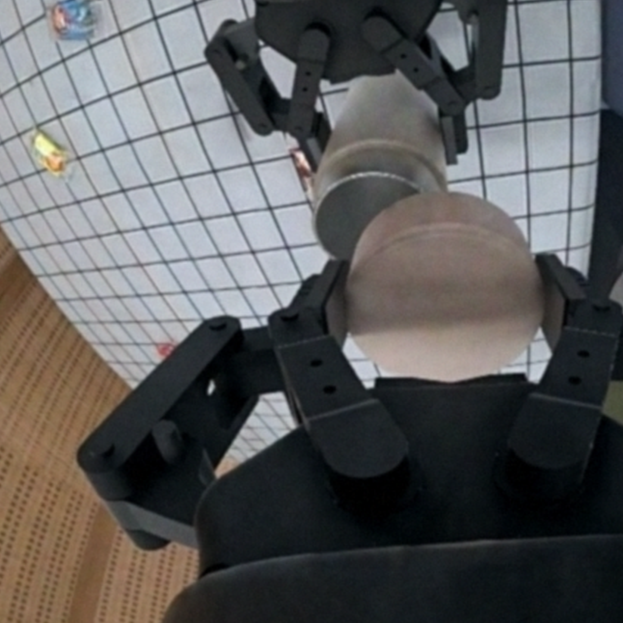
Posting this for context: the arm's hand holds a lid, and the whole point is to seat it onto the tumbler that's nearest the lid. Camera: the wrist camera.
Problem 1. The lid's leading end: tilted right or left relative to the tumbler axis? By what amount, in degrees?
Right, 1°
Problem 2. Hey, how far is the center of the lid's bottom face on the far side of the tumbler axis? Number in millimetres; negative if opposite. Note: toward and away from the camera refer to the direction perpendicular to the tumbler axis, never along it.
-7.7
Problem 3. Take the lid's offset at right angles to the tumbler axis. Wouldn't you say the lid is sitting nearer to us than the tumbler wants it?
Yes
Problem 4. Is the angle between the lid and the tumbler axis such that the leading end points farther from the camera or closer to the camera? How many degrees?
Farther, 11°
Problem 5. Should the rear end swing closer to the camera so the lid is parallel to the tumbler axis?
No
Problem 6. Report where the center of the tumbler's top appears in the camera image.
[376, 229]
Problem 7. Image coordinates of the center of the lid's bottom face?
[442, 272]
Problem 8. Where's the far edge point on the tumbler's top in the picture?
[377, 276]
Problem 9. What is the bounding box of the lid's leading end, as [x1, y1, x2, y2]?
[354, 190, 530, 339]
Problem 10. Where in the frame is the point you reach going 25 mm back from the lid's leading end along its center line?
[444, 316]
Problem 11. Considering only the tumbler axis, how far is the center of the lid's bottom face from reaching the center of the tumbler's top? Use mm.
33.1 mm
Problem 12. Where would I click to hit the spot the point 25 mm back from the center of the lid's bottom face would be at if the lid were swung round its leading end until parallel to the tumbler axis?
[445, 327]
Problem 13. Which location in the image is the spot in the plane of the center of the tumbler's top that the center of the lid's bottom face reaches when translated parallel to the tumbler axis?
[439, 216]
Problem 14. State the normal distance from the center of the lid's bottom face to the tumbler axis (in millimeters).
27.1 mm
